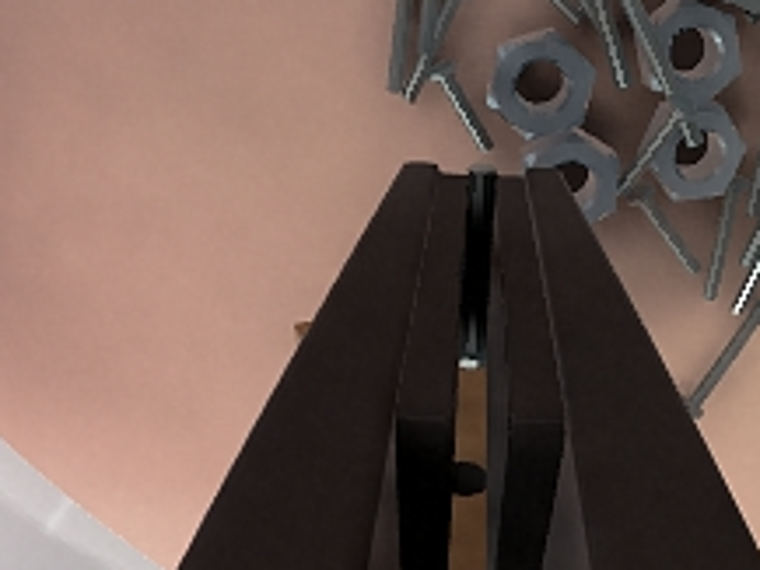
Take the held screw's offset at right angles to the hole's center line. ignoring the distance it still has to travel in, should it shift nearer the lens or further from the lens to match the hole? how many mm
further from the lens, 2 mm
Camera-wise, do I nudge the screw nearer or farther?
farther
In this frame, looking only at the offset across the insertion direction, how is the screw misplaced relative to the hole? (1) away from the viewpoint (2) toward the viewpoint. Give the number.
2
